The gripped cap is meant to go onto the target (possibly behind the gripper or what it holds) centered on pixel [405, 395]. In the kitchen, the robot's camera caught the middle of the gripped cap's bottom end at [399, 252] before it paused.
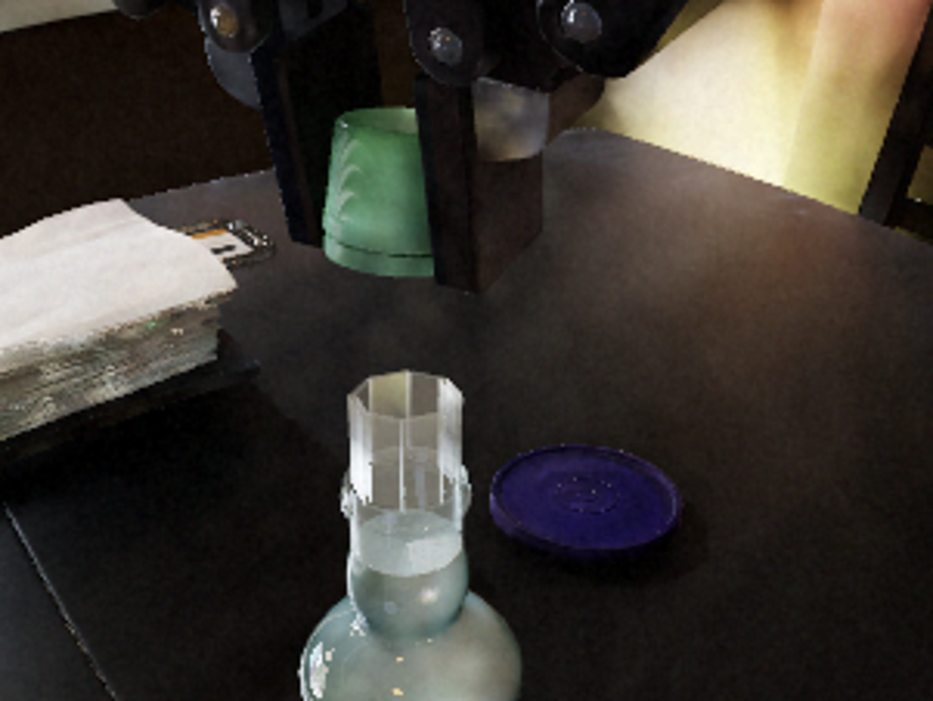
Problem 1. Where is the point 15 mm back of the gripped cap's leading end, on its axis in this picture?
[409, 165]
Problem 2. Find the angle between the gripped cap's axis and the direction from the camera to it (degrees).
71.7
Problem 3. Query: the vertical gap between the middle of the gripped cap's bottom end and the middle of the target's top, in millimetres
27.5
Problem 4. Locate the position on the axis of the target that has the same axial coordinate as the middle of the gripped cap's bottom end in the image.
[407, 250]
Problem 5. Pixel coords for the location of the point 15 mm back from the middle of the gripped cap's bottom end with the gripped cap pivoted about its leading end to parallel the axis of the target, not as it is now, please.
[402, 165]
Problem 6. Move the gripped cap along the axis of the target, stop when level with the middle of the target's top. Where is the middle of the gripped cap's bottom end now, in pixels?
[397, 397]
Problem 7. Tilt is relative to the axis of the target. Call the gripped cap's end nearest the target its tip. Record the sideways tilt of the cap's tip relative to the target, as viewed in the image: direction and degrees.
Left, 4.5°
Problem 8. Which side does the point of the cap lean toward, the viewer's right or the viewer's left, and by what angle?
The viewer's left, 4.5°
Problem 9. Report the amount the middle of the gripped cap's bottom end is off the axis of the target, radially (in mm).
1.6
